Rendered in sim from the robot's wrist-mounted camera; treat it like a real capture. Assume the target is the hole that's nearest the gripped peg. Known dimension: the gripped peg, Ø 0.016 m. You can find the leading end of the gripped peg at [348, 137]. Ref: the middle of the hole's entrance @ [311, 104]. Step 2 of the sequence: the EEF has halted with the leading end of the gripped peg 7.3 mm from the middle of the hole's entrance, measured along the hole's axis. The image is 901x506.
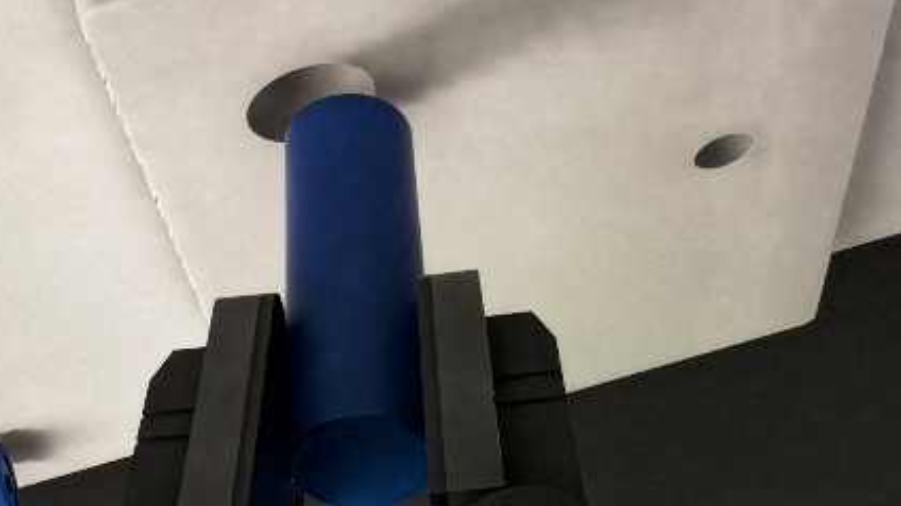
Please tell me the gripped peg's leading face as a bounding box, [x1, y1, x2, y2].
[285, 90, 412, 182]

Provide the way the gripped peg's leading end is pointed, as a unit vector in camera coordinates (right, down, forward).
[0.01, -0.65, 0.76]

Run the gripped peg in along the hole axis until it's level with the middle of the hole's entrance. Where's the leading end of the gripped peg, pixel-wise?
[333, 91]

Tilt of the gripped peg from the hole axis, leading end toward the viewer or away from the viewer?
Away

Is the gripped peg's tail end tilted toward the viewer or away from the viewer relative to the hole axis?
Toward

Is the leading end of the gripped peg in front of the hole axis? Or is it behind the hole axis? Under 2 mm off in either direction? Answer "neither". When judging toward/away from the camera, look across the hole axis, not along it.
neither

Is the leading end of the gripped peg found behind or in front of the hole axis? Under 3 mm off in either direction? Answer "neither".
neither

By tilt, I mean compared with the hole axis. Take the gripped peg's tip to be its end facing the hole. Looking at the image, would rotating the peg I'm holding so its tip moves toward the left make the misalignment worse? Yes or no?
No

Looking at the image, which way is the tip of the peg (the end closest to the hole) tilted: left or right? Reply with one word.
right

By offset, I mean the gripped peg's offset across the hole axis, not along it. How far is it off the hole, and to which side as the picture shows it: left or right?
3.2 mm to the right

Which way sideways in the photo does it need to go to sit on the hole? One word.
left
